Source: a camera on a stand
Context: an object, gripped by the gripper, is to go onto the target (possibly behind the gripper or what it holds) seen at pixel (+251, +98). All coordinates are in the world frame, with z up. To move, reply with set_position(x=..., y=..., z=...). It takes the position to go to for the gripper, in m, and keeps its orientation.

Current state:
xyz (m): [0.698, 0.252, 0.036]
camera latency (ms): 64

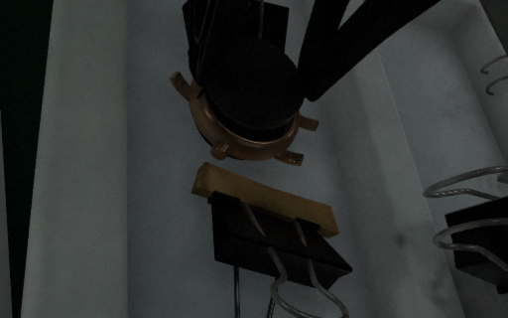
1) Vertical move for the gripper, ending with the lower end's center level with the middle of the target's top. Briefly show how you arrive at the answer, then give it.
Now at [0.698, 0.252, 0.036]
Move by [0.000, 0.000, -0.004]
x: 0.698 + 0.000 = 0.698
y: 0.252 + 0.000 = 0.252
z: 0.036 - 0.004 = 0.032
=> set_position(x=0.698, y=0.252, z=0.032)
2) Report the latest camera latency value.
64 ms
